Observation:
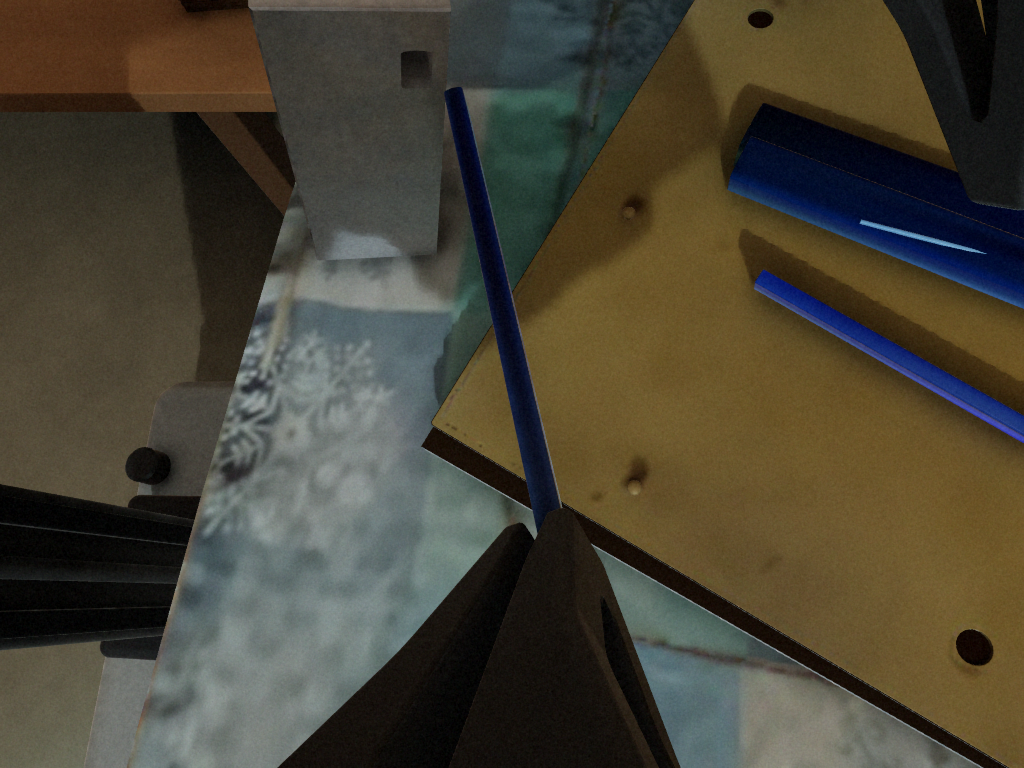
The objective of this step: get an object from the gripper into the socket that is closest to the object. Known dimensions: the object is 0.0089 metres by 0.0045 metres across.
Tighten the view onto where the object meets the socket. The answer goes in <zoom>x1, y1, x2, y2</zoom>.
<zoom>300, 20, 540, 260</zoom>
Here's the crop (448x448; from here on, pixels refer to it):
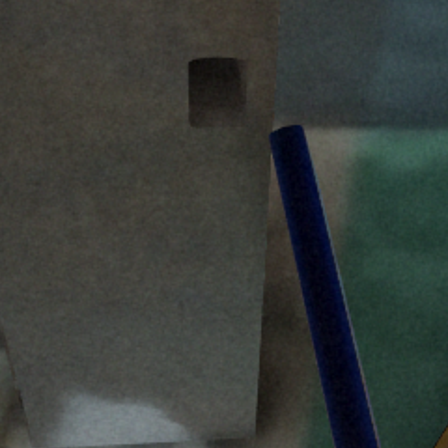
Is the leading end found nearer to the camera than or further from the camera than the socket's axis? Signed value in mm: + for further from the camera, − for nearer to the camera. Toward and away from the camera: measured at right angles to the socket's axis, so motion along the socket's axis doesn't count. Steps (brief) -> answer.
Leading end at [292, 154], socket at [217, 93]
Gap along the axis ≈ 6.1 mm
Pushed straight in, it lands at [287, 115]
Its miss has a component of 29.0 px further from the camera
Scale that way ≈ 5.95 px/mm
Offset = 29.0 / 5.95 = 4.9 mm
=> 4.9
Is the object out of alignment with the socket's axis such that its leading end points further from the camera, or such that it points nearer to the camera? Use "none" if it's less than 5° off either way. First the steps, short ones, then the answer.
If it were straight, the object would be seen about 49° from end-on
It's seen about 39° from end-on
Its tail end leans 49 - 39 = 10° nearer to the camera, so its leading end points further from the camera
=> Further
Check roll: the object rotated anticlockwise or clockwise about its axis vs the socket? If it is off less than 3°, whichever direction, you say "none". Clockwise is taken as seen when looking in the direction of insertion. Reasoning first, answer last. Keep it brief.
Across its leading end, its midline runs from [275, 159] to [309, 149]
Matched to the socket, that would run from [274, 155] to [310, 154]
So it's rolled about 16° anticlockwise
=> Anticlockwise
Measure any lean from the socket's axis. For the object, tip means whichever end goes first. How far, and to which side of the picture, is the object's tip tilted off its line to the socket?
3° to the left
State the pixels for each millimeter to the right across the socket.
8.1
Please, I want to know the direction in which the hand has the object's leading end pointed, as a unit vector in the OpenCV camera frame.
[-0.19, -0.86, 0.47]
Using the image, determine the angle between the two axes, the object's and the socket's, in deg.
11°
